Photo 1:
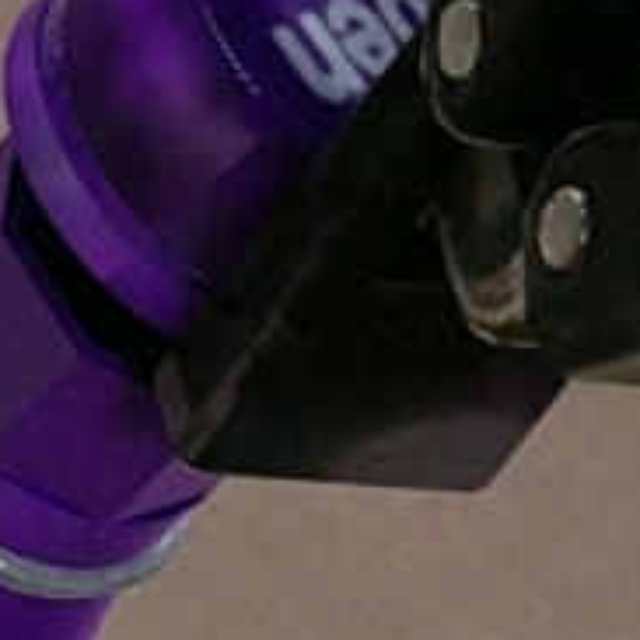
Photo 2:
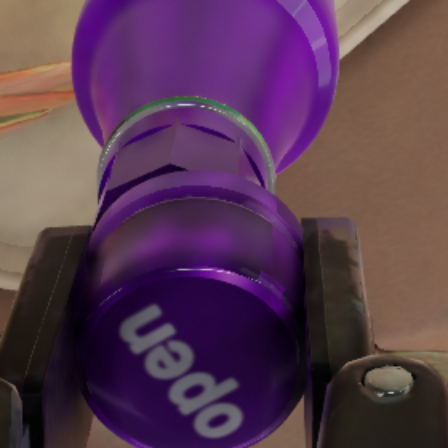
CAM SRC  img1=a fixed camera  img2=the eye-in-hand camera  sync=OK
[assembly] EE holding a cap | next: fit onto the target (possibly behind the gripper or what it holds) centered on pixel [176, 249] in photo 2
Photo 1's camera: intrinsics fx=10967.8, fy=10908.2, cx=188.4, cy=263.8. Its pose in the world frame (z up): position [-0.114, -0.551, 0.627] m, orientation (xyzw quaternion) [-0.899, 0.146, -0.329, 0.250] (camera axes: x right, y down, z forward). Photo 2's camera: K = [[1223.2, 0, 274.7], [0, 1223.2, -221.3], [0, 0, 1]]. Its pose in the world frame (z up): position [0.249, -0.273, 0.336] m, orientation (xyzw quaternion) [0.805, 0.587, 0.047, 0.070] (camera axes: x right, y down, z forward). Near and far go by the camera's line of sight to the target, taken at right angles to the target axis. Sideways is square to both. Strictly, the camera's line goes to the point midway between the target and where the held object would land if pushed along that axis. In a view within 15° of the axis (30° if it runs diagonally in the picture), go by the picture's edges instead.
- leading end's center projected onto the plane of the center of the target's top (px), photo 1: (162, 209)
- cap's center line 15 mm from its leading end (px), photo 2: (192, 353)
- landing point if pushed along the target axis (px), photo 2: (201, 252)
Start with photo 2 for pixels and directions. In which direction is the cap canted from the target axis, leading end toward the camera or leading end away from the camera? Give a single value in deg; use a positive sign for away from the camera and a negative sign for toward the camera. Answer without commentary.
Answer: -6
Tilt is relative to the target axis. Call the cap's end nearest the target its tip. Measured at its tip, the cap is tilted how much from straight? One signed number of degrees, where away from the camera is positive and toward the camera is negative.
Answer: -6°
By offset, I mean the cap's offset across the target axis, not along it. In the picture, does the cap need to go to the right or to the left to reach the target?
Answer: It needs to go to the left.
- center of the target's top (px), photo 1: (166, 253)
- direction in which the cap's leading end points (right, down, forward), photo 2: [-0.01, -0.26, 0.96]
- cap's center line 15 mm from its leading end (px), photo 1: (346, 39)
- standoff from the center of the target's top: 4.0 mm
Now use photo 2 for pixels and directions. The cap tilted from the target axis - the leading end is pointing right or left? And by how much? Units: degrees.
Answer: left, 1°
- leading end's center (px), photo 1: (196, 173)
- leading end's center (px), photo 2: (199, 269)
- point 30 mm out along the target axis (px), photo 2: (151, 401)
